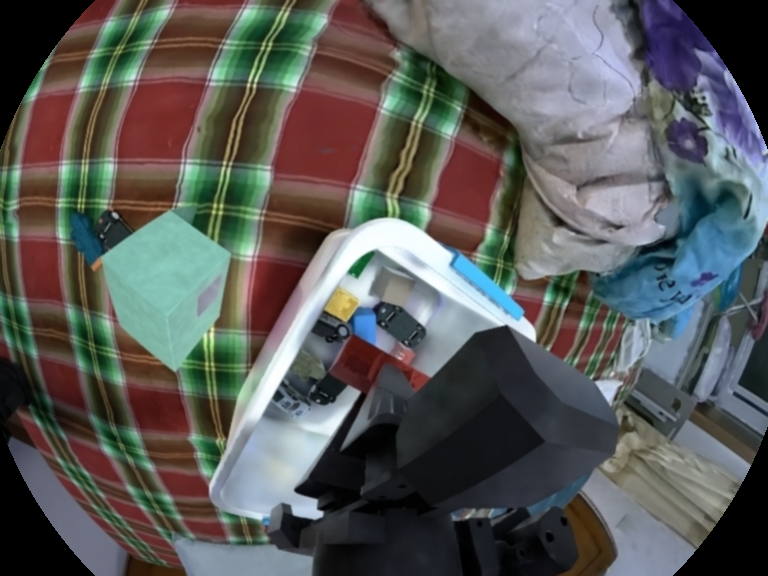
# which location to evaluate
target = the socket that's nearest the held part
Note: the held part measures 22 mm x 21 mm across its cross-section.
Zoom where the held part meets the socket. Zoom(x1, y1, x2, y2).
zoom(140, 160, 400, 420)
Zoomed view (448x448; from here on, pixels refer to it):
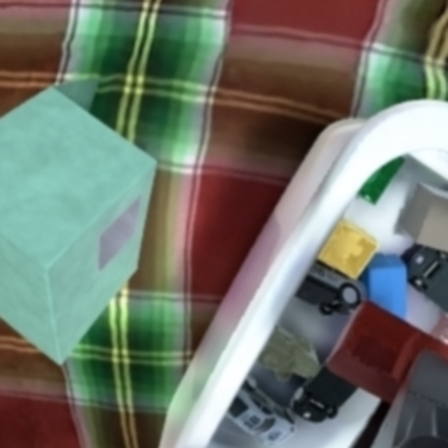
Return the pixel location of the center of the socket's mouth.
(118, 234)
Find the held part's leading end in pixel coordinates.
(343, 333)
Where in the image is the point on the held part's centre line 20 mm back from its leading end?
(392, 362)
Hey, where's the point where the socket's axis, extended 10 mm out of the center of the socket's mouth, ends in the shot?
(140, 250)
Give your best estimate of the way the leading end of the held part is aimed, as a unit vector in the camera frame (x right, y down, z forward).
[-0.84, -0.53, -0.10]
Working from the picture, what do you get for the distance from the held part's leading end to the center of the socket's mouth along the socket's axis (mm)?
85.2 mm
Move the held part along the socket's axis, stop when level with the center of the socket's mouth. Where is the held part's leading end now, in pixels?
(135, 202)
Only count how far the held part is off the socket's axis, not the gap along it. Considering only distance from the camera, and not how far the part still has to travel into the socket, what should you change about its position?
Move it farther from the camera
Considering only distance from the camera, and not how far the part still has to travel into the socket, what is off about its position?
It is too close to the camera
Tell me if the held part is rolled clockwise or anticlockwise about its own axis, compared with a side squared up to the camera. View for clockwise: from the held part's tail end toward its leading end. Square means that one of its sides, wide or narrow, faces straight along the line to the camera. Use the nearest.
clockwise
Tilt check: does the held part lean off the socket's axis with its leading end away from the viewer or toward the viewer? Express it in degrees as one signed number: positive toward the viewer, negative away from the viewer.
-4.5
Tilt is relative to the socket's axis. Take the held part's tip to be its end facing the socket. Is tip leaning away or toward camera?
away
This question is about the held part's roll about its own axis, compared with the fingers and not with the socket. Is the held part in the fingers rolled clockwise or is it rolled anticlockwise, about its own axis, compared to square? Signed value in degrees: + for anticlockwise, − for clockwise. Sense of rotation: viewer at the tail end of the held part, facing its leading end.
23.0
